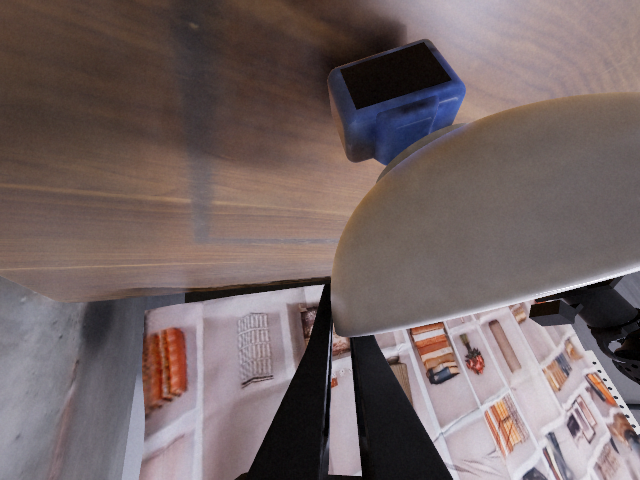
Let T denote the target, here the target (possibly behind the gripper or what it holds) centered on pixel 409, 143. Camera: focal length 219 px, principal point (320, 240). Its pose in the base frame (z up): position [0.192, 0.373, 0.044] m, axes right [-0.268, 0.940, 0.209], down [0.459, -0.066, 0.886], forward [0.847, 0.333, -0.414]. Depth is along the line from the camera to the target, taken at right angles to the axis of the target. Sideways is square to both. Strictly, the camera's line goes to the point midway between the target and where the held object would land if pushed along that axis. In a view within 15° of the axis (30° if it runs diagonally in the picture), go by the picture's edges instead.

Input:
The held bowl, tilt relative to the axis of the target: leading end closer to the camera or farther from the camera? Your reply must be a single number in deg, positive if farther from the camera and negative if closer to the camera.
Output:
-7
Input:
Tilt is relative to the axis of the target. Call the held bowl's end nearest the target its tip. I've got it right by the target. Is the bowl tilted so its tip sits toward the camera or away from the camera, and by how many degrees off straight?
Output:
Tip toward the camera, 7°
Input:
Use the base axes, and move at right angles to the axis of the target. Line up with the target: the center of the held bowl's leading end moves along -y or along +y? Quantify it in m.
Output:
-y, 0.0045 m
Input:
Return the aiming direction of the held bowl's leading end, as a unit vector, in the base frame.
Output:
[-0.05, -0.12, -0.99]
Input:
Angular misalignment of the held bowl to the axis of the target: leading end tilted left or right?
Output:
Left
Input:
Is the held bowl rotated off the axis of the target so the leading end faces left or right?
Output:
Left
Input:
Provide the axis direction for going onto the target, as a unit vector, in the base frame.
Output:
[0.00, 0.00, -1.00]
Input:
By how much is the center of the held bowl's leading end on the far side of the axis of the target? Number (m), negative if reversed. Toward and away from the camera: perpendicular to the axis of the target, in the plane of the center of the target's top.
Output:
0.0050
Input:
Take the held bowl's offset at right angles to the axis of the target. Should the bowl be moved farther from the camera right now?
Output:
No
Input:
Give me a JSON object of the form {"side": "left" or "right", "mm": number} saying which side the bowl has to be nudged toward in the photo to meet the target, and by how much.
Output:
{"side": "left", "mm": 0.8}
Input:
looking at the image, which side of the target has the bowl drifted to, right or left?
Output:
right
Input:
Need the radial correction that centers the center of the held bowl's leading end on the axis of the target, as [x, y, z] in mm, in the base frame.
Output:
[-2.3, -4.5, 0.0]
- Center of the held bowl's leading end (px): (424, 167)
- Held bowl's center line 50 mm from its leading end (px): (474, 253)
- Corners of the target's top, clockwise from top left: (392, 126), (437, 113), (422, 157), (386, 167)
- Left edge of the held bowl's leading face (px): (378, 195)
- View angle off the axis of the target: 52 degrees
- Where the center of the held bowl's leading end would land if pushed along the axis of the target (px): (413, 147)
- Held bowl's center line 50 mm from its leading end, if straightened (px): (470, 252)
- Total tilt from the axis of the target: 7 degrees
